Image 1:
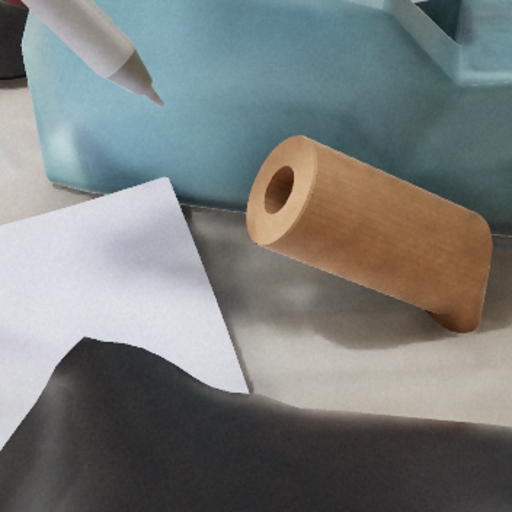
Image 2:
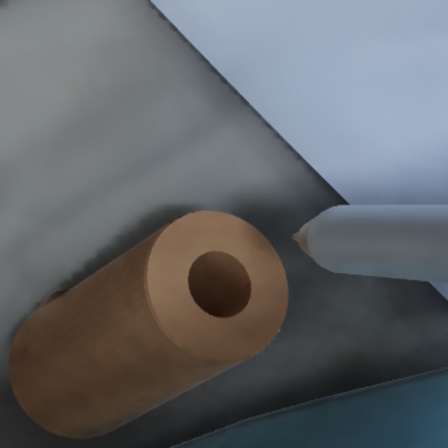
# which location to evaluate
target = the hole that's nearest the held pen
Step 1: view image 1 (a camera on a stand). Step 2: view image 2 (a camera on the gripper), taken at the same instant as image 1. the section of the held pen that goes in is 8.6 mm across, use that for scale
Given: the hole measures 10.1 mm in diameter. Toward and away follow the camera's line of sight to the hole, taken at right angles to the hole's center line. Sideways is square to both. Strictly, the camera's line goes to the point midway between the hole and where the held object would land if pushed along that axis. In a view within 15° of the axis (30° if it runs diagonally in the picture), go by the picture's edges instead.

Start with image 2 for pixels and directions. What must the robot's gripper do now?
Tilt the held pen's tail end 14.9° toward the top of the picture and 15.2° to the far side, pivoting on its leading end. Move the held pen 7.9 mm to the far side. Then guide it straight in.
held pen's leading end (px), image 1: [162, 105]
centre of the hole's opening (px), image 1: [278, 190]
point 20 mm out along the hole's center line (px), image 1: [191, 153]
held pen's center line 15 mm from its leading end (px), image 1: [103, 45]
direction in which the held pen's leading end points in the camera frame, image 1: [0.68, 0.64, 0.36]
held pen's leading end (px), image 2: [295, 236]
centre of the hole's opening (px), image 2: [220, 284]
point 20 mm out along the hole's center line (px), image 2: [294, 239]
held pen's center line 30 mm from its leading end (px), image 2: [414, 242]
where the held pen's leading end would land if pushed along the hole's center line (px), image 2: [177, 307]
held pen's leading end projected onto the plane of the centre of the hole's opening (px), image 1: [302, 165]
